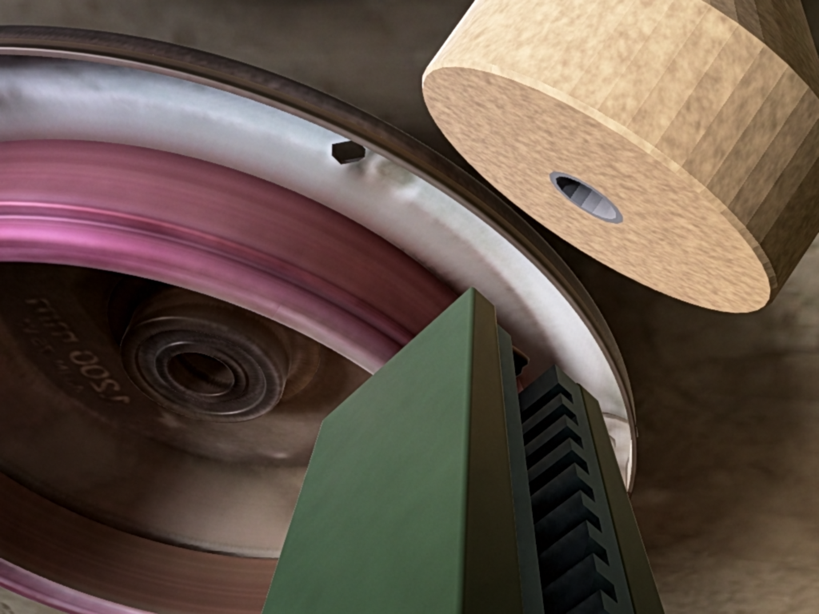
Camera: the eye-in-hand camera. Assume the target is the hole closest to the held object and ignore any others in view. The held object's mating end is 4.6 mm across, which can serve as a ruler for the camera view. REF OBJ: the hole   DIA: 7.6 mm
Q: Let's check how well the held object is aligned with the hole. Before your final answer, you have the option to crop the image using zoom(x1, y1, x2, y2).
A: zoom(440, 140, 700, 400)
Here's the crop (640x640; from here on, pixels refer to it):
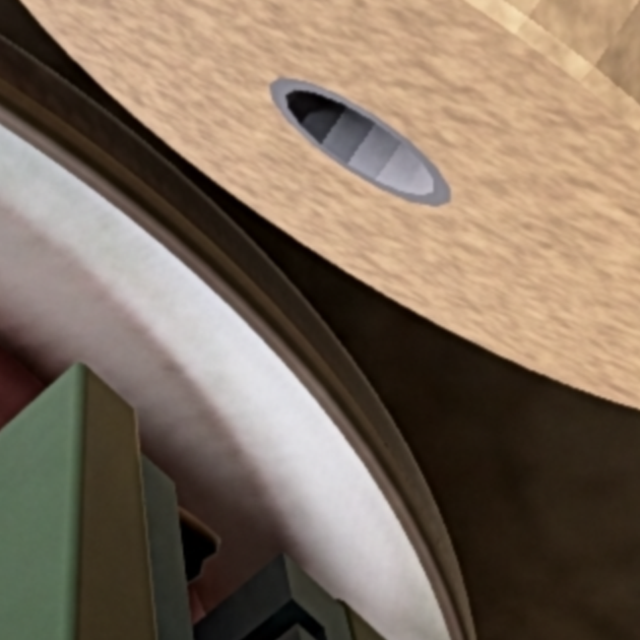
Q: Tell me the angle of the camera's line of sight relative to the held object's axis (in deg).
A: 86
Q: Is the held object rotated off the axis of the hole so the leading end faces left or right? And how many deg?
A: 2° right
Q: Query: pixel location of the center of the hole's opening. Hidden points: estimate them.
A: [359, 143]
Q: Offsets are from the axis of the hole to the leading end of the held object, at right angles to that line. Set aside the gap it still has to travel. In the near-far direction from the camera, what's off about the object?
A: It's too far from the camera.
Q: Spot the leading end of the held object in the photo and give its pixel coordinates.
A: [181, 511]
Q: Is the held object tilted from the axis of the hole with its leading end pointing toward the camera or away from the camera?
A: Toward
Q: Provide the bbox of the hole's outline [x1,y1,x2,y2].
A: [286, 89, 433, 195]
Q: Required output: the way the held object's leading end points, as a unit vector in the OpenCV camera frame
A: [0.59, -0.81, 0.03]
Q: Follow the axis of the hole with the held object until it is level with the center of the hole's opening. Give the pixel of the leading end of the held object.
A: [402, 190]
